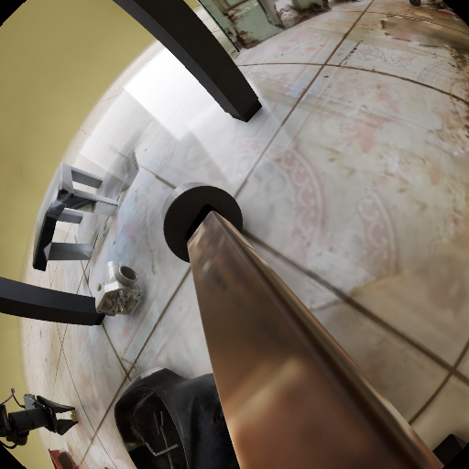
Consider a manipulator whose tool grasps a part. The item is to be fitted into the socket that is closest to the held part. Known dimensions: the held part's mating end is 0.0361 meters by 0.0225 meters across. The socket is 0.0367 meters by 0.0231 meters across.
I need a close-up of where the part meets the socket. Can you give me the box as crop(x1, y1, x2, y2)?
crop(150, 170, 350, 370)
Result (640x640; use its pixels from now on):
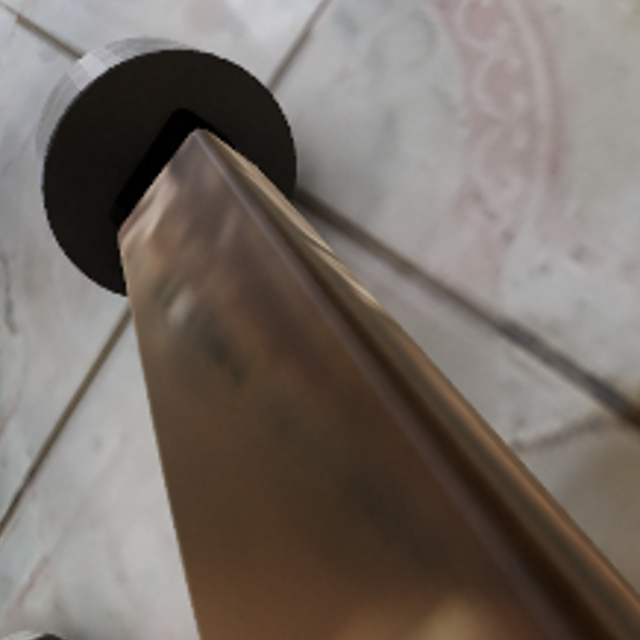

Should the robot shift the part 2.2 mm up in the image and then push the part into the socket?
No. Swing the part's back end 6 degrees right, pivoting on its leading end. Twist it 2 degrees counterclockwise, as seen from its back end. Then make that move, and slide it straight in.
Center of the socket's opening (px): [175, 182]
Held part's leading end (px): [189, 205]
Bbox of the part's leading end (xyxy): [112, 123, 265, 281]
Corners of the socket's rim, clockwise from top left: [178, 103], [245, 147], [172, 256], [103, 218]
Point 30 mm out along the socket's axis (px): [205, 218]
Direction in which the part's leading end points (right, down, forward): [-0.25, -0.31, 0.92]
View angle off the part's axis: 20 degrees
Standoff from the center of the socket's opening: 13.6 mm
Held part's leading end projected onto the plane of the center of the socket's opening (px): [176, 189]
